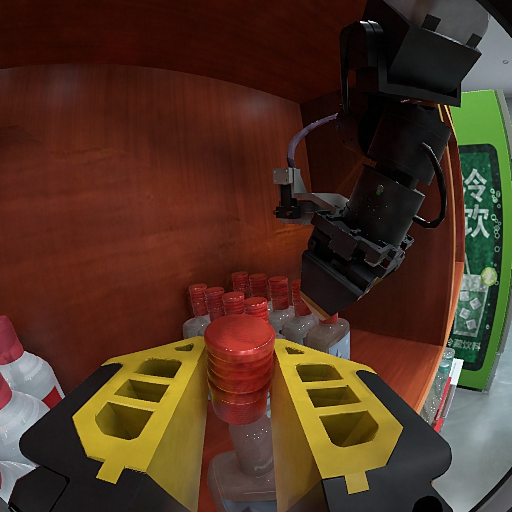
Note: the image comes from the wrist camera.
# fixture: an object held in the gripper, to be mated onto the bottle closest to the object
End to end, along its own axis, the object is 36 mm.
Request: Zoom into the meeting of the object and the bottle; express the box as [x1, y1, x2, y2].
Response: [130, 292, 350, 512]
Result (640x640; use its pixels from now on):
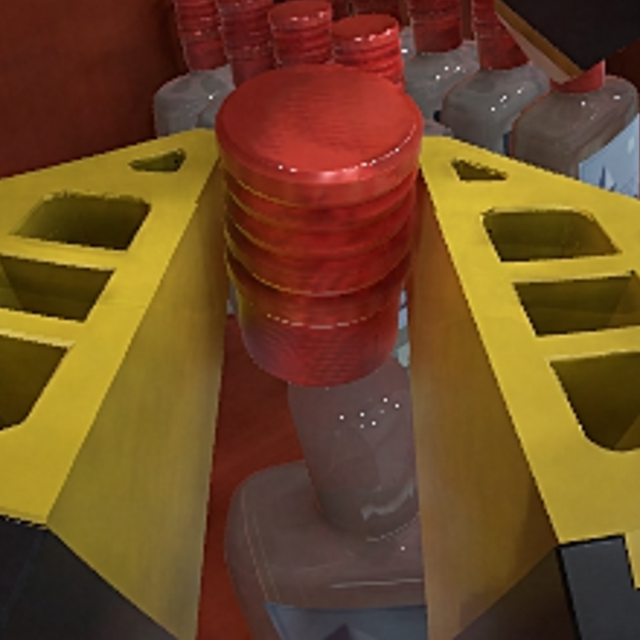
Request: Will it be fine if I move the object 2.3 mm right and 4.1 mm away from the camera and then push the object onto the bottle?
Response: Not yet. Swing the object's rear end 7 degrees left and 9 degrees away from the camera, pivoting on its lower end. Then make that move, and push it straight on.
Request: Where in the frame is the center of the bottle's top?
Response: x=347, y=386
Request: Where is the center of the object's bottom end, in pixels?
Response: x=319, y=329
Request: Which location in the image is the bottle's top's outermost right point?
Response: x=408, y=374
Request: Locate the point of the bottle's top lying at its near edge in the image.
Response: x=357, y=430
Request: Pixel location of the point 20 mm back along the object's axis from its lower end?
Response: x=319, y=224
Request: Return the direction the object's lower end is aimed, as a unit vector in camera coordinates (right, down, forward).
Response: [-0.03, 0.95, 0.30]
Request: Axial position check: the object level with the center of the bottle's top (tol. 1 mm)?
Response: no
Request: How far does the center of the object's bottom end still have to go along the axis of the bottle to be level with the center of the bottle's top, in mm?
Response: 16.8 mm
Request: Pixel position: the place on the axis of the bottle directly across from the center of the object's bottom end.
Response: x=332, y=308
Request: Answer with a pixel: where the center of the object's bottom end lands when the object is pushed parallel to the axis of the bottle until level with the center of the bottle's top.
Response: x=336, y=407
